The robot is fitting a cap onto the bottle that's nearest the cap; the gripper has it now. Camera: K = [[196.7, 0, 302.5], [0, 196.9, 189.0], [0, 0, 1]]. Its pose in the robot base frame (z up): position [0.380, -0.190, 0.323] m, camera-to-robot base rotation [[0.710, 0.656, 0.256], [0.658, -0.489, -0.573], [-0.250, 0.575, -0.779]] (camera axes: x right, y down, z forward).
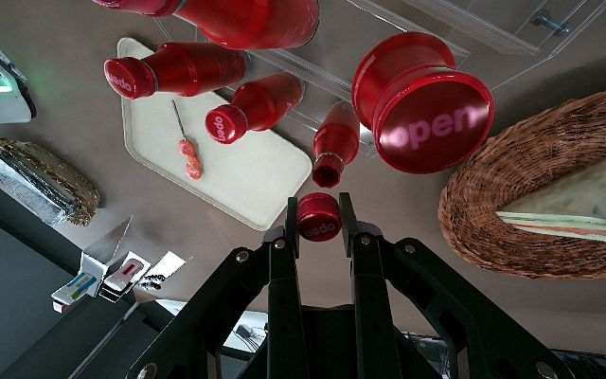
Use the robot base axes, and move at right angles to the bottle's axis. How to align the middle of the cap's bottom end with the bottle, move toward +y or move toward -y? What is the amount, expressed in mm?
+y, 2.7 mm

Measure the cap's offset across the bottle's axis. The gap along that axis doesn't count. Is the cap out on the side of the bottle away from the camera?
Yes

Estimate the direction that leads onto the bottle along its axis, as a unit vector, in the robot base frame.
[0.00, 0.00, -1.00]

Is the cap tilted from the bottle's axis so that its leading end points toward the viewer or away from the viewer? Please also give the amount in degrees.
Away, 3°

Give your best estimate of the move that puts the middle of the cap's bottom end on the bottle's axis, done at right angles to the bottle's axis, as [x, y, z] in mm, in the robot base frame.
[-3.1, 2.7, 0.0]

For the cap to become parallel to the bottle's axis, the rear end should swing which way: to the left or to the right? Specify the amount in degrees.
Left, 13°

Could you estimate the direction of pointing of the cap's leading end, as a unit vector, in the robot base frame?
[-0.15, -0.17, -0.97]
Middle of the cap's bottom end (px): (317, 209)
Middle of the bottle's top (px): (325, 176)
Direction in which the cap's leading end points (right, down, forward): [0.02, -0.58, 0.82]
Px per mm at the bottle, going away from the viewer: 1.0
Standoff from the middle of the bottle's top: 36.1 mm
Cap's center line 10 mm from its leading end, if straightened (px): (314, 219)
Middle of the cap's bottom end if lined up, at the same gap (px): (317, 204)
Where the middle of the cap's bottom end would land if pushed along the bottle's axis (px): (326, 181)
